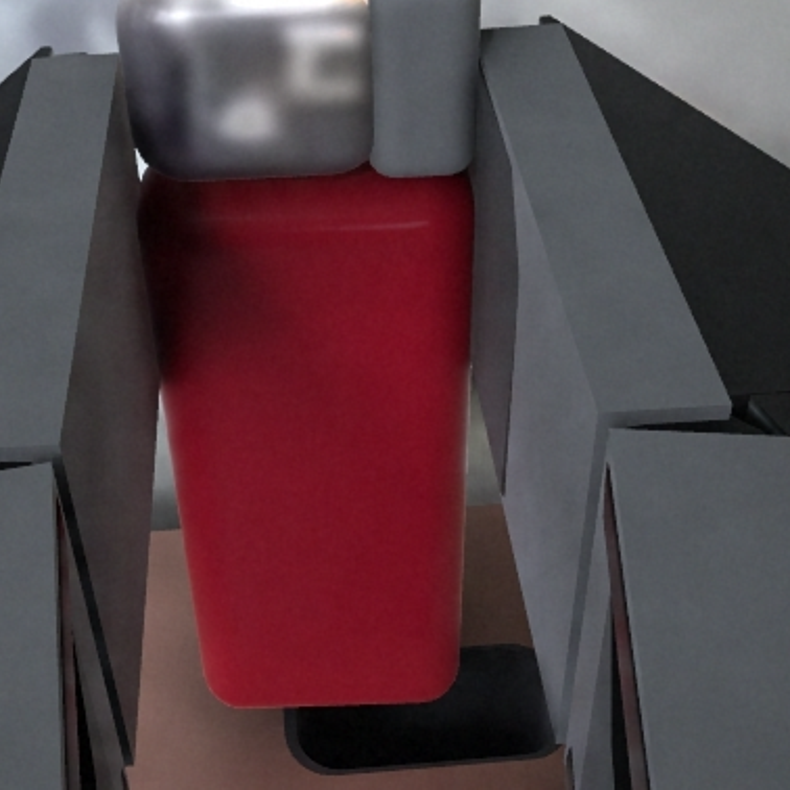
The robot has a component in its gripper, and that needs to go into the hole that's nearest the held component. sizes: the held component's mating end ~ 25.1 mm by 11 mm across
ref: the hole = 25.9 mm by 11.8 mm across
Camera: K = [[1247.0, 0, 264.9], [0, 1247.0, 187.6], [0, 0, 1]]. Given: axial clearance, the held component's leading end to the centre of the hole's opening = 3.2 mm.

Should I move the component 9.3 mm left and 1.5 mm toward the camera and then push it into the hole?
Not yet. That move goes the wrong way. Twist the component 3° counterclockwise, as seen from its tail end. Shift the component 9.3 mm right and 1.5 mm toward the camera. Then push it straight in.
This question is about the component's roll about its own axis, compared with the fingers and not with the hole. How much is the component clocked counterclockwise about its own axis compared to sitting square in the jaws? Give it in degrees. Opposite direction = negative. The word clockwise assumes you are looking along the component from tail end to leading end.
-1
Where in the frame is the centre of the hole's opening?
[423, 706]
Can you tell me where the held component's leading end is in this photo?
[330, 672]
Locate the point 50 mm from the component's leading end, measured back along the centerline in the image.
[312, 287]
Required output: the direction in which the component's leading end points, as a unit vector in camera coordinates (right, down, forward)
[0.06, 0.82, 0.57]
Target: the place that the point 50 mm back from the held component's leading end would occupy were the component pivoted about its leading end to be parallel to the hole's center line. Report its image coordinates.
[312, 286]
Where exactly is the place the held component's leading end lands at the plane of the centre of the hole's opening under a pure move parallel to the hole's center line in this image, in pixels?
[331, 690]
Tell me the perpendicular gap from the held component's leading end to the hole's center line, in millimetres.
9.4 mm
